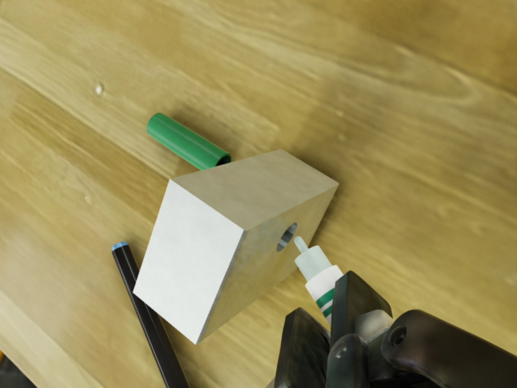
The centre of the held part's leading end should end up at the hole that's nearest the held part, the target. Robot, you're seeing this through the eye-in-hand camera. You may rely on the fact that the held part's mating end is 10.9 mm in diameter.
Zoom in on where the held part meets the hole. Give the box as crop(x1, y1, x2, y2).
crop(260, 180, 370, 290)
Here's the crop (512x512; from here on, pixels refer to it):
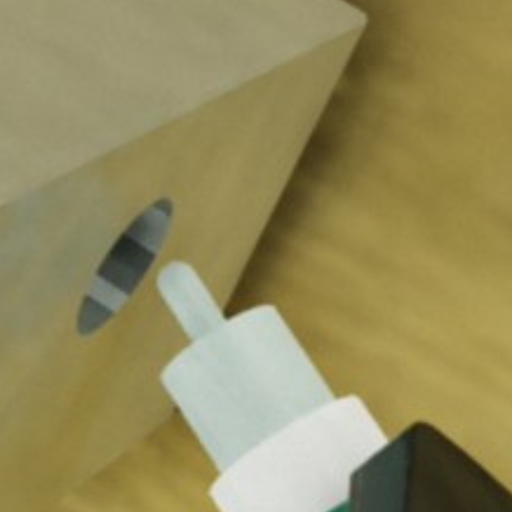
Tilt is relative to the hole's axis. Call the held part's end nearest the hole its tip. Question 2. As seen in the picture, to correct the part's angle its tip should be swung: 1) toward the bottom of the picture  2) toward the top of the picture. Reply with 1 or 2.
1
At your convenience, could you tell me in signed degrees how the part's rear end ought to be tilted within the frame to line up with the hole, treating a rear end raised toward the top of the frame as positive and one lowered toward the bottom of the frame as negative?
+23°
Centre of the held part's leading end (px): (166, 264)
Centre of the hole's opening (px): (125, 266)
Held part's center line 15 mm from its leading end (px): (265, 416)
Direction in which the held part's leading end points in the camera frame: [-0.50, -0.78, 0.36]
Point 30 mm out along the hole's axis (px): (433, 472)
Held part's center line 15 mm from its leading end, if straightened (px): (317, 364)
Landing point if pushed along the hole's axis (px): (138, 246)
